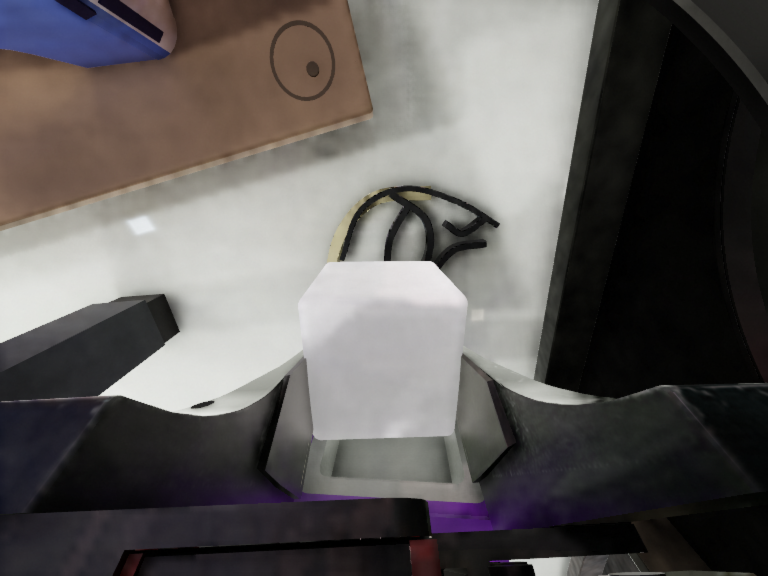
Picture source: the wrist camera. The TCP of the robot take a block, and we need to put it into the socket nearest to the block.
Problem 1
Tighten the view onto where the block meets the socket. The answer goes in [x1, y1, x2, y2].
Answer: [250, 220, 570, 540]
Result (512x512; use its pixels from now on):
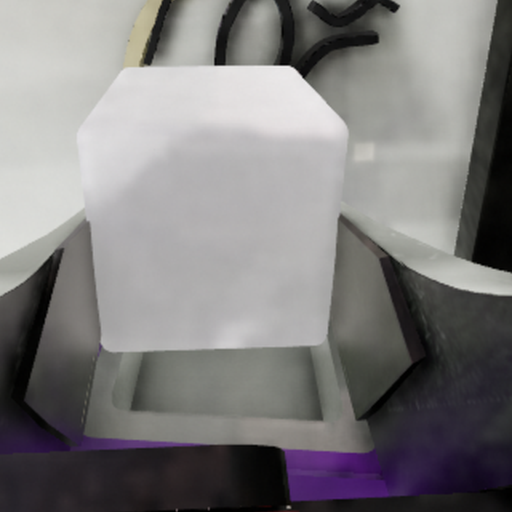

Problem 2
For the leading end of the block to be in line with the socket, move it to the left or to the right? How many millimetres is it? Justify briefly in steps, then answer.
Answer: Leading end at (211,277), socket at (227,318)
Gap along the axis ≈ 14.5 mm
Pushed straight in, it lands at (211,306)
Its miss has a component of 16.4 px to the left
Scale that way ≈ 2.62 px/mm
Offset = 16.4 / 2.62 = 6.3 mm
Answer: 6.3 mm right

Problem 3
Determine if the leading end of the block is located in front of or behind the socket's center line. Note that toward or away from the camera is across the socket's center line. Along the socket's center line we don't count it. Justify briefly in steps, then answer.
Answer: Leading end at (211,277), socket at (227,318)
Gap along the axis ≈ 14.5 mm
Pushed straight in, it lands at (211,306)
Its miss has a component of 12.1 px away from the viewer
Scale that way ≈ 2.14 px/mm
Offset = 12.1 / 2.14 = 5.7 mm
Answer: Behind

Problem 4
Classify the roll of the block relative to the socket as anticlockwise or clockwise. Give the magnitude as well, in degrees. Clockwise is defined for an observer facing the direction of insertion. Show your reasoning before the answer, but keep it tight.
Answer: Across its leading end, its midline runs from (121,279) to (300,274)
Matched to the socket, that would run from (123,274) to (301,280)
So it's rolled about 5° anticlockwise
Answer: 5° anticlockwise

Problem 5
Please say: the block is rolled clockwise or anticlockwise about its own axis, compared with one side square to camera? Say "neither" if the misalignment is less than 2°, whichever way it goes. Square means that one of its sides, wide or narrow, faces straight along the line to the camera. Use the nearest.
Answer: neither

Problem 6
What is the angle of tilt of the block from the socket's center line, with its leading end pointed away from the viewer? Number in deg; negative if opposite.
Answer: -3

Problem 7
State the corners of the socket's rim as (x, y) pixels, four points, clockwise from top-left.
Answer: (151,251), (309,257), (346,422), (107,409)

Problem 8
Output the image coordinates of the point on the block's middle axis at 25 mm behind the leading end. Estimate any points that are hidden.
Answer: (211,219)

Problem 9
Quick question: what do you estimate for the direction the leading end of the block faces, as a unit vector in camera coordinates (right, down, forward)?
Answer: [0.00, 0.95, 0.32]

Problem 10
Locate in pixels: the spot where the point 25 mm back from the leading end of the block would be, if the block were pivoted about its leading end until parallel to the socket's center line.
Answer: (211,221)
